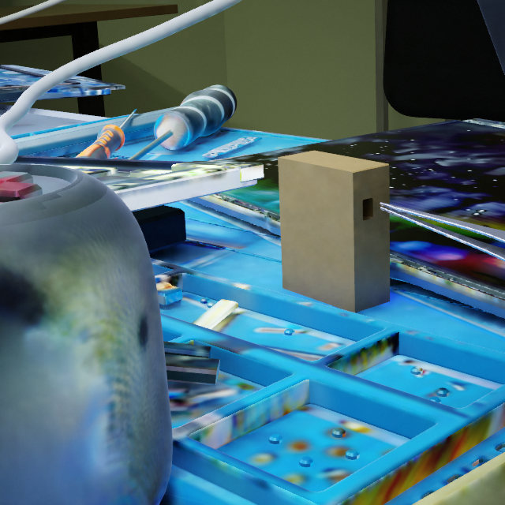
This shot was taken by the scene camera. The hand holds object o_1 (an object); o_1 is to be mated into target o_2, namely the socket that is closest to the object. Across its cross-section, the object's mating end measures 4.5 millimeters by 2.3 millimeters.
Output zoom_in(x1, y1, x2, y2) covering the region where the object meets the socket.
zoom_in(340, 160, 450, 270)
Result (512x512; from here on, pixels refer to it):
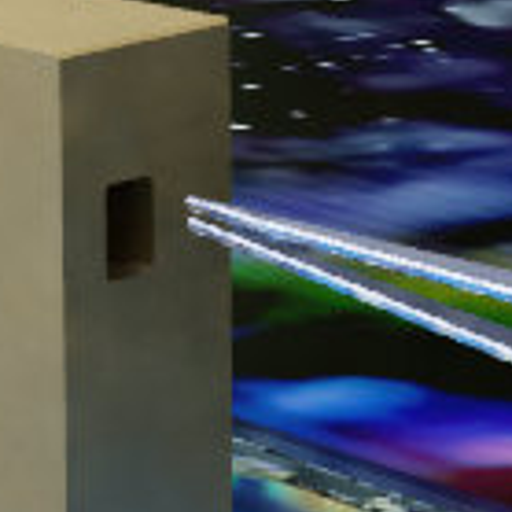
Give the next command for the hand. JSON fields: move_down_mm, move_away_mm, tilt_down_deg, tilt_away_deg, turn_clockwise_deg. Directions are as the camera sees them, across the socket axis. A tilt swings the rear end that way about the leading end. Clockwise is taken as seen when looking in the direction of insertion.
{"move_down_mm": 1.8, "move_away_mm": -1.3, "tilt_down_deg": -4, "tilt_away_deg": -7, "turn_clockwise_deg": 9}
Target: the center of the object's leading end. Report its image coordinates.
(190, 213)
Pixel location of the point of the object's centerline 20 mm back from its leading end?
(444, 293)
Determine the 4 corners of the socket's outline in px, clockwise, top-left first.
(105, 185), (152, 174), (153, 271), (106, 283)
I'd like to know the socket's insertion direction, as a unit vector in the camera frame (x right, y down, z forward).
[-0.61, -0.20, 0.77]
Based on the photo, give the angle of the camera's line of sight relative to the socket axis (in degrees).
46°
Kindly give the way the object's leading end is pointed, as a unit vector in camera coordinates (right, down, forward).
[-0.69, -0.28, 0.67]
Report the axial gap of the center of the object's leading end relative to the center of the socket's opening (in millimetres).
3.6 mm
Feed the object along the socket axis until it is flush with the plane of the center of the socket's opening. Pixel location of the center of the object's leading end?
(150, 203)
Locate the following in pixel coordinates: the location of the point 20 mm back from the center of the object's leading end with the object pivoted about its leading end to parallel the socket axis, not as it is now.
(425, 266)
